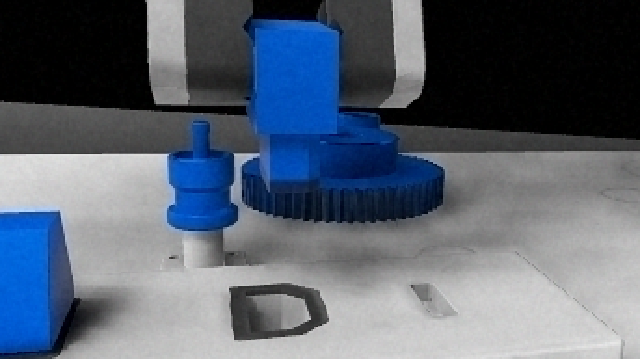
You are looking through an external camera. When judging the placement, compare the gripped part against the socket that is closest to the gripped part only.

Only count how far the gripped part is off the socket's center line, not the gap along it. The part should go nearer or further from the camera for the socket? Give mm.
Nearer, 4.3 mm.
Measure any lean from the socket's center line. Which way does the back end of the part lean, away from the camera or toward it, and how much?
Toward the camera, 2 degrees.
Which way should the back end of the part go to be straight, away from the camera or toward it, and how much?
Away from the camera, 2 degrees.
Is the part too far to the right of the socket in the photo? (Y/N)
Y
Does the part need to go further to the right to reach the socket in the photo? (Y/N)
N
